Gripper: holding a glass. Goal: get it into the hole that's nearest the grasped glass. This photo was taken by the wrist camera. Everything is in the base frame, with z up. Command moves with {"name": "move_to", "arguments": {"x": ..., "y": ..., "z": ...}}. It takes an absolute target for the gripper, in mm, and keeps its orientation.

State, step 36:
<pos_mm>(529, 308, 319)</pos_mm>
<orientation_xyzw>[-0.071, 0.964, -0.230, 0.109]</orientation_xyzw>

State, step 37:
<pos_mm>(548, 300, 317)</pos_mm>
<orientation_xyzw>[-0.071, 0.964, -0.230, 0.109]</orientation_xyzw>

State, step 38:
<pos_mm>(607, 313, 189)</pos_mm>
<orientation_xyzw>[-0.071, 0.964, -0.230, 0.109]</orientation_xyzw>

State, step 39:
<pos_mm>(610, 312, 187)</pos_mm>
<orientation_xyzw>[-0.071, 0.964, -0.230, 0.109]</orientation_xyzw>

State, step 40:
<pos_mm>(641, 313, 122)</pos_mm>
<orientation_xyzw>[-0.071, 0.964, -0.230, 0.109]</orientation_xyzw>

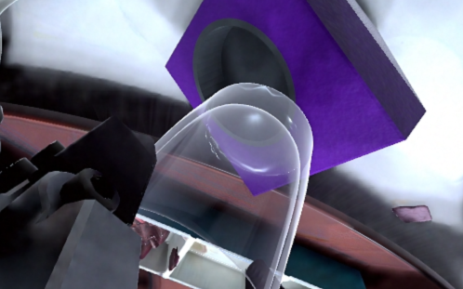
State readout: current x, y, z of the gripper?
(641, 313, 122)
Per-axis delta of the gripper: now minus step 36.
(112, 5, -197)
